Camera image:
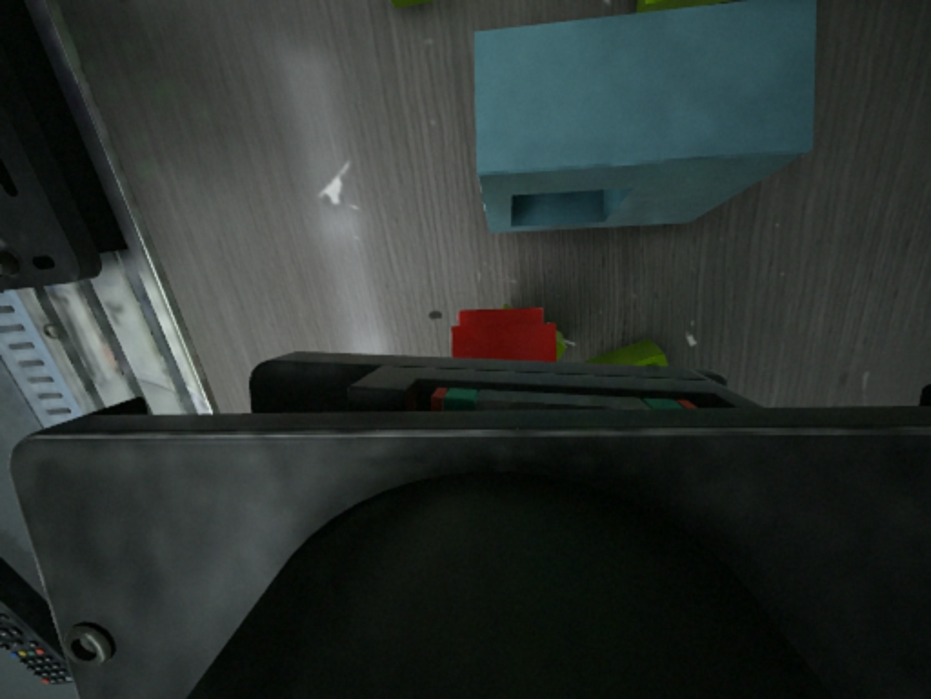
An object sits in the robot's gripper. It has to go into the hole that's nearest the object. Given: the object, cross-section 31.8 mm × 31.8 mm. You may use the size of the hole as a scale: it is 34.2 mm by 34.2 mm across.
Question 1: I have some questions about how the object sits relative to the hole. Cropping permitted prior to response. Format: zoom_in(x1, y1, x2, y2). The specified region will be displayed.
zoom_in(260, 10, 670, 420)
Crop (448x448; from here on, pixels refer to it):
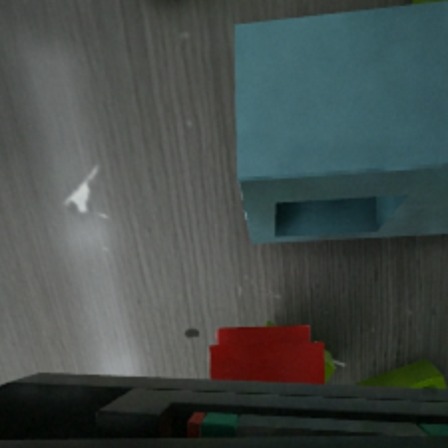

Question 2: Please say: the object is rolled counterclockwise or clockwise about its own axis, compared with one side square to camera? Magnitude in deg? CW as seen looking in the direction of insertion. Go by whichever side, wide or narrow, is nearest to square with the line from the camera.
clockwise, 7°

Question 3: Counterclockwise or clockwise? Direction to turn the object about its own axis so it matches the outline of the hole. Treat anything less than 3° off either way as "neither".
counterclockwise

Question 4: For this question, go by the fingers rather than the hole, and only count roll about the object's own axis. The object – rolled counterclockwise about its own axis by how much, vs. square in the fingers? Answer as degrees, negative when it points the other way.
-8

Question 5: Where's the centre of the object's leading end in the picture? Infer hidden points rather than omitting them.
[259, 328]

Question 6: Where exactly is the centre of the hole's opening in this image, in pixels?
[332, 219]

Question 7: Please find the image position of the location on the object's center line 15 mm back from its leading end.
[260, 376]

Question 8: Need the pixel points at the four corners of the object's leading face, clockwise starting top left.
[217, 327], [312, 324], [292, 329], [215, 331]

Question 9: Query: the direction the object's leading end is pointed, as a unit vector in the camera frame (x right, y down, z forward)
[-0.03, -1.00, -0.05]

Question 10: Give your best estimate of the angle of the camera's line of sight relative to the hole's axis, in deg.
73°

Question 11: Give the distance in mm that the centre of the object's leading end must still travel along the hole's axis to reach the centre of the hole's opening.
32.7 mm

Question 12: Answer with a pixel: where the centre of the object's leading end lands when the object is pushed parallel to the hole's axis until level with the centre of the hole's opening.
[257, 222]
